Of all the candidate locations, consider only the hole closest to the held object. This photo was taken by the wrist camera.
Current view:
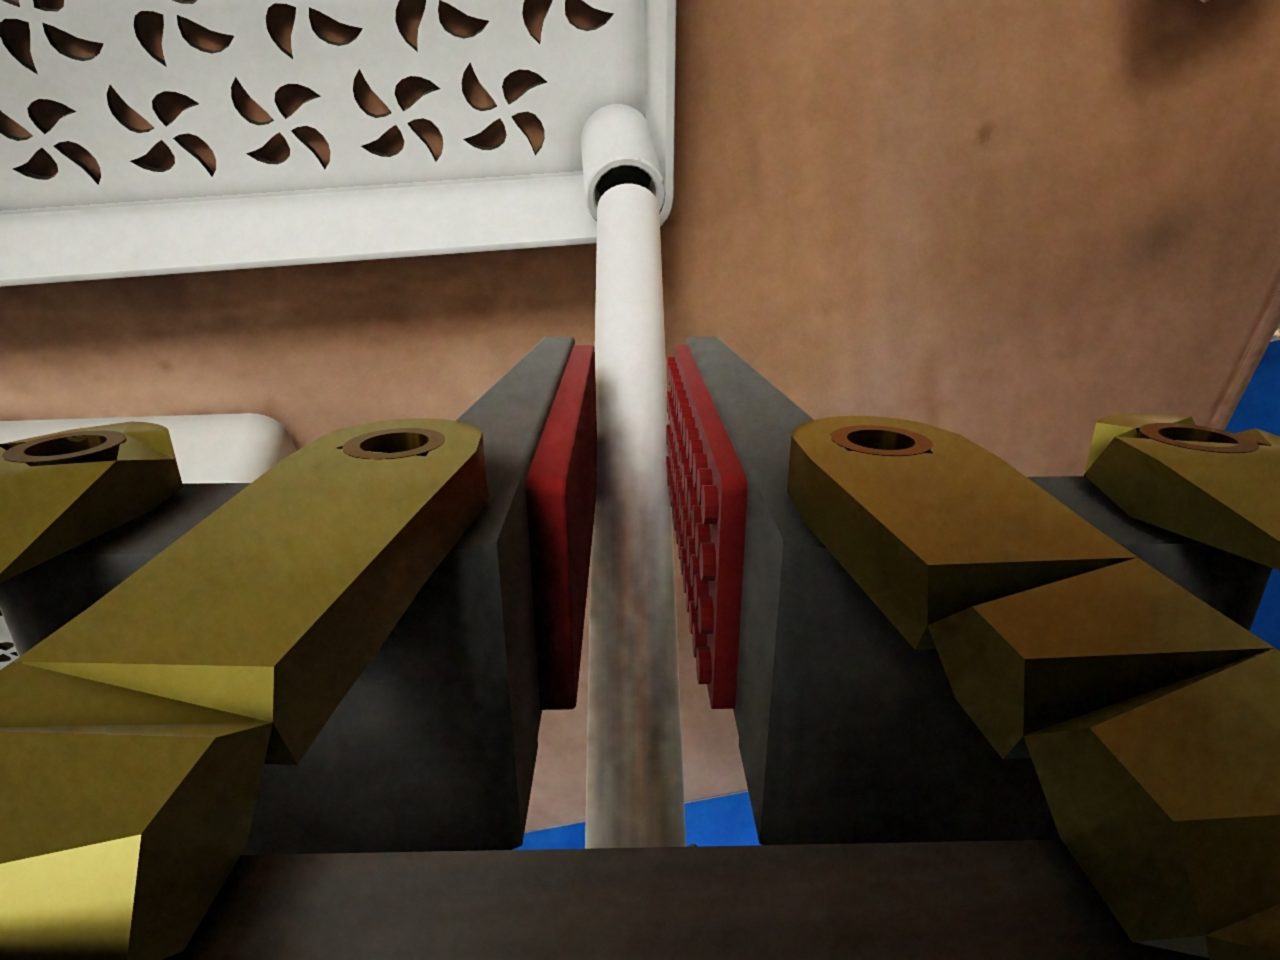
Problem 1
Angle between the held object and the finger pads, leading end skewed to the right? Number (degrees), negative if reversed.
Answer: 0
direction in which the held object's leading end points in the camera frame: [-0.02, -0.87, 0.49]

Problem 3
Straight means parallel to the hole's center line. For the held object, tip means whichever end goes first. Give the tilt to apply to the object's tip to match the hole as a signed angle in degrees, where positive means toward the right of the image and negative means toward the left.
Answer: -6°

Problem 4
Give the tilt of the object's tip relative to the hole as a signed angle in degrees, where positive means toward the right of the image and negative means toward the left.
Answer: +6°
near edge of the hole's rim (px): (620, 166)
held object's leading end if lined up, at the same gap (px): (627, 206)

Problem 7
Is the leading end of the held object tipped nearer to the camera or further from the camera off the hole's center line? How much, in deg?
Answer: 11° nearer

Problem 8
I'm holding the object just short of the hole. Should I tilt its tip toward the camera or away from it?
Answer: Away from the camera.
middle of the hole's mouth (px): (625, 196)
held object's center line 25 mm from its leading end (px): (629, 304)
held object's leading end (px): (628, 208)
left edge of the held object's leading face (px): (597, 212)
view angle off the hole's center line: 28°
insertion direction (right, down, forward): [-0.10, -0.76, 0.64]
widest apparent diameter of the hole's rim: 62 px
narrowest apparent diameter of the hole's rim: 58 px
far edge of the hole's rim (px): (630, 224)
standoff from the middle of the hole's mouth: 3.8 mm
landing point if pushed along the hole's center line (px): (626, 199)

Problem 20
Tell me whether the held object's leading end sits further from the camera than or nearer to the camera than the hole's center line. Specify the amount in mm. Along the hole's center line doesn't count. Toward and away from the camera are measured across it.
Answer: 0.5 mm further

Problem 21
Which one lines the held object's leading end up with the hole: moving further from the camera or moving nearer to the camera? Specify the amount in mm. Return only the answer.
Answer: 0.5 mm nearer
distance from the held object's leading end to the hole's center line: 0.5 mm
